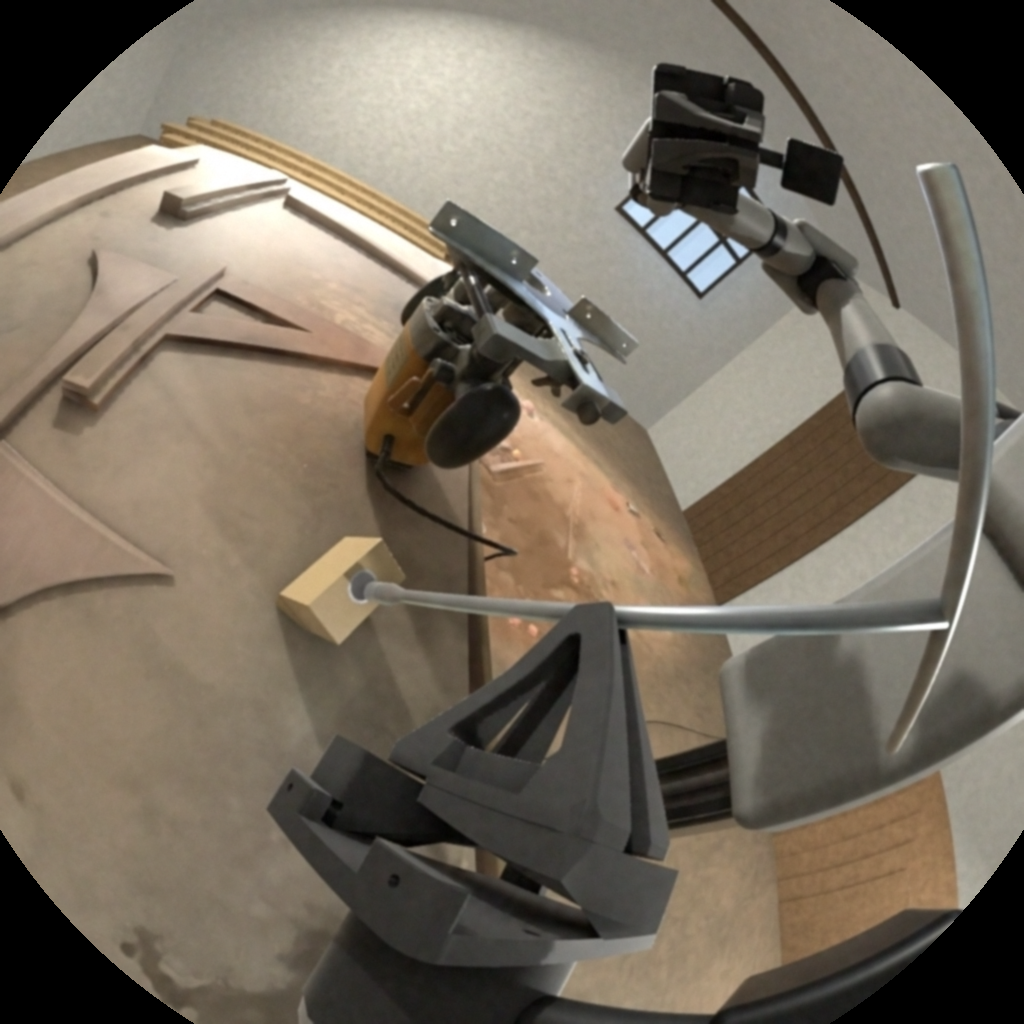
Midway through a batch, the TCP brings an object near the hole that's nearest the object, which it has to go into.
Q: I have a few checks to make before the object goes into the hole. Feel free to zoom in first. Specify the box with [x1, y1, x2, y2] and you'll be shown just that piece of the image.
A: [320, 540, 420, 640]
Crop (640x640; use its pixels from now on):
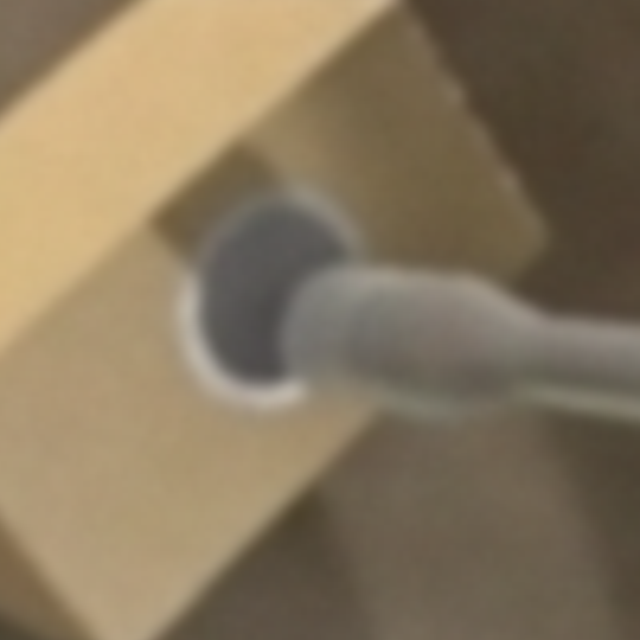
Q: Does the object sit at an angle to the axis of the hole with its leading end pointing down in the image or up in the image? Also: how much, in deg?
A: down, 3 degrees
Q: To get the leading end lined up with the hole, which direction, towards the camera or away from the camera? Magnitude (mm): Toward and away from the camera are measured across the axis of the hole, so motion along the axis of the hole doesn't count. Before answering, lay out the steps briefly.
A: Leading end at (336, 331), hole at (275, 296)
Gap along the axis ≈ 2.3 mm
Pushed straight in, it lands at (325, 329)
Its miss has a component of 55.3 px away from the camera
Scale that way ≈ 7.68 px/mm
Offset = 55.3 / 7.68 = 7.2 mm
So: towards, 7.2 mm
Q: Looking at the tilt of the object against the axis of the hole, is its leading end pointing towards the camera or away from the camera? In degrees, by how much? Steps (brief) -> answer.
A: If it were straight, the object would be seen about 32° from end-on
It's seen about 24° from end-on
Its rear end leans 32 - 24 = 8° towards the camera, so its leading end points away from the camera
So: away, 8 degrees
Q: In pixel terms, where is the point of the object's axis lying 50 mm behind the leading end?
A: (551, 350)
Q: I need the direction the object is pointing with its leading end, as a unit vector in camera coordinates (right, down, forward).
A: [-0.68, 0.13, 0.72]
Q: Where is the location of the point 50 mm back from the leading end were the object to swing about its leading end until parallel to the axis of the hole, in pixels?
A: (611, 391)
